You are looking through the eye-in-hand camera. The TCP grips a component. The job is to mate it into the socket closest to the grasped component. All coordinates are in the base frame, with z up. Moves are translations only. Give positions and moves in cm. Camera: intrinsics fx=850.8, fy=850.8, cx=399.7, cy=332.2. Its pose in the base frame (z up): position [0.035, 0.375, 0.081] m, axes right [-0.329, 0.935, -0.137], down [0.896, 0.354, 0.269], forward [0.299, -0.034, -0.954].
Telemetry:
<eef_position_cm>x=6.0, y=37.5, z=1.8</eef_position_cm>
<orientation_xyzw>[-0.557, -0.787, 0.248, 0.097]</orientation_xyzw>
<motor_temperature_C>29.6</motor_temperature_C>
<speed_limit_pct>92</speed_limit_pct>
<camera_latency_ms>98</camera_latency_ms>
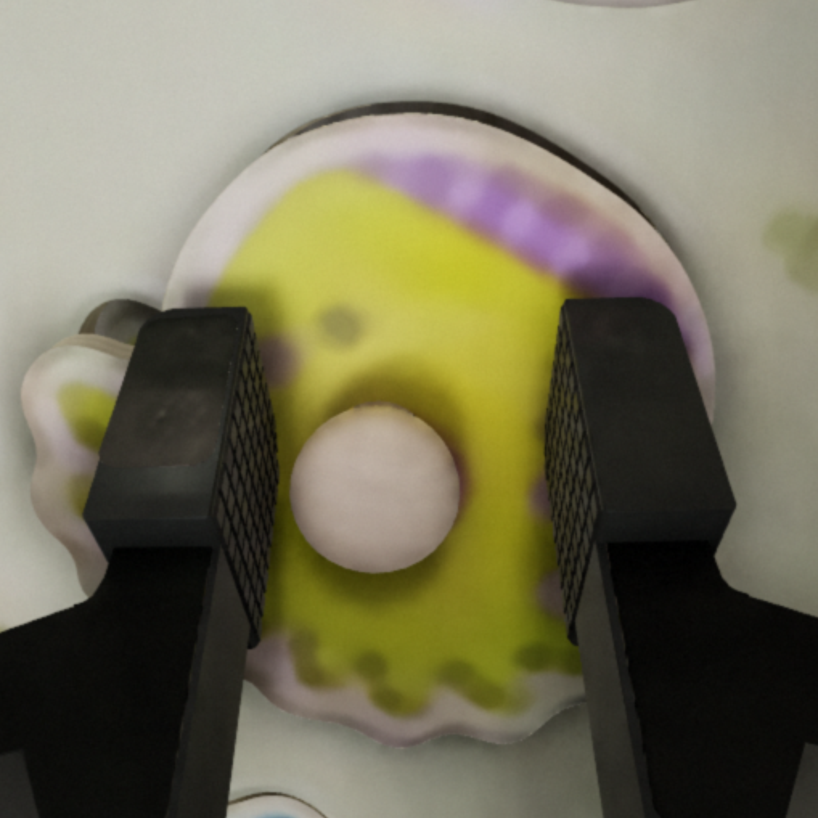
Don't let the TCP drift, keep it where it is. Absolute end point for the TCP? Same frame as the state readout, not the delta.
x=6.0, y=37.5, z=1.8
